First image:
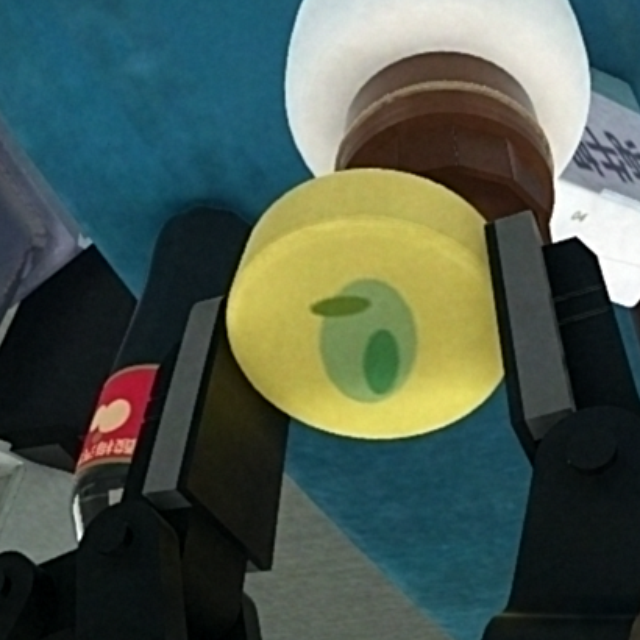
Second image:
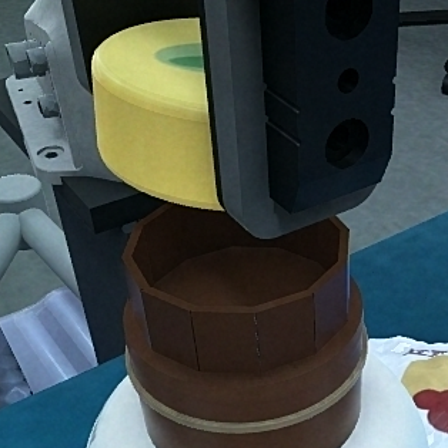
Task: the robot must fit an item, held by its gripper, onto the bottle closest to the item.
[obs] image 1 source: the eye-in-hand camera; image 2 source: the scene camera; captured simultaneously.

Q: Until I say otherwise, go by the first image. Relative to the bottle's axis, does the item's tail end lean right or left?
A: left
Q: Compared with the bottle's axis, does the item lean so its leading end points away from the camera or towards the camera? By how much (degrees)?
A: 6 deg away
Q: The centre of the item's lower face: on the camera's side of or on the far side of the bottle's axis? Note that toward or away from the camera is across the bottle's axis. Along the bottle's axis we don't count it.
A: camera's side
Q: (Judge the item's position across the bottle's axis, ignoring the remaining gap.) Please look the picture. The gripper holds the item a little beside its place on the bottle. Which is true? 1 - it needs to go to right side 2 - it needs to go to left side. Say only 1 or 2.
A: 1
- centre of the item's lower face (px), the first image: (375, 280)
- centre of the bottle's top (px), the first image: (449, 252)
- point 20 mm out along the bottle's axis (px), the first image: (455, 342)
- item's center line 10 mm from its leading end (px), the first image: (370, 322)
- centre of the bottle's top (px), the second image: (238, 243)
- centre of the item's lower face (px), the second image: (233, 152)
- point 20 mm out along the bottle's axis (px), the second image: (226, 122)
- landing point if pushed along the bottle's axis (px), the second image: (238, 201)
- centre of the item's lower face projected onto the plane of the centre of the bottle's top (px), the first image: (376, 243)
